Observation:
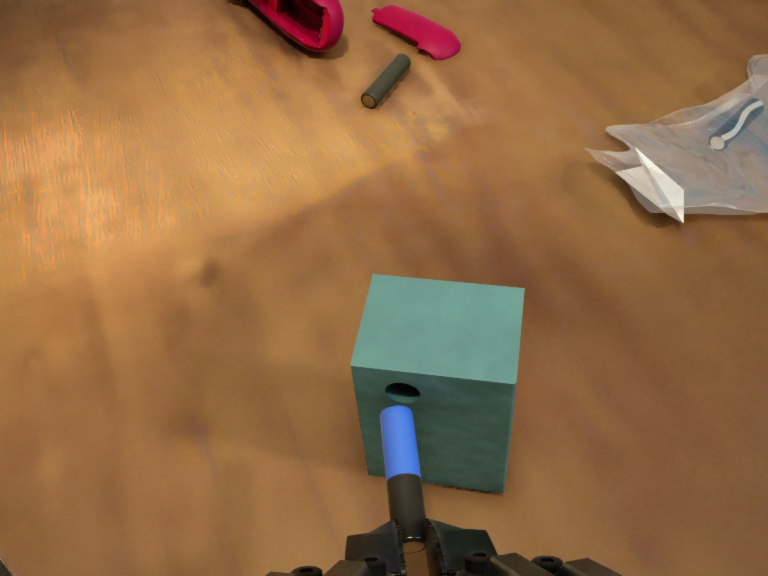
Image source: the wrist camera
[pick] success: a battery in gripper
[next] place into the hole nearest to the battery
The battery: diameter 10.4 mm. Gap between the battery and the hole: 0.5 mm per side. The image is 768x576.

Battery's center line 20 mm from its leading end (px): (402, 468)
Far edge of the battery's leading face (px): (394, 419)

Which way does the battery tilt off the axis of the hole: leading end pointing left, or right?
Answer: Left

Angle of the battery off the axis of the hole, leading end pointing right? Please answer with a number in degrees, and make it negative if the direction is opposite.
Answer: -15
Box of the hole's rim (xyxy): [385, 382, 420, 403]
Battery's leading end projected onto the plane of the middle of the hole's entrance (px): (398, 397)

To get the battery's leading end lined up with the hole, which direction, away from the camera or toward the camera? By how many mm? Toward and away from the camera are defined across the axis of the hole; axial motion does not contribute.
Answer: 3 mm toward

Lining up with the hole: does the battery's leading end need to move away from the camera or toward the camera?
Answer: Toward
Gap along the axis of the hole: 5 mm
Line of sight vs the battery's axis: 59°
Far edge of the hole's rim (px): (400, 402)
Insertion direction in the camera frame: [0.18, -0.75, 0.64]

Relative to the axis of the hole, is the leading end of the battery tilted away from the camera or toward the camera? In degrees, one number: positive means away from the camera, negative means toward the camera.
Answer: 2

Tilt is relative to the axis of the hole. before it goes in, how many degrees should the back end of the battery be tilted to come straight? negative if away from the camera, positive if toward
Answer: -2°
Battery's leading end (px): (395, 410)
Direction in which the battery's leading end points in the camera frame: [-0.09, -0.76, 0.65]
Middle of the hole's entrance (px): (402, 393)
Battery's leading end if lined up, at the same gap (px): (400, 406)
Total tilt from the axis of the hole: 15°
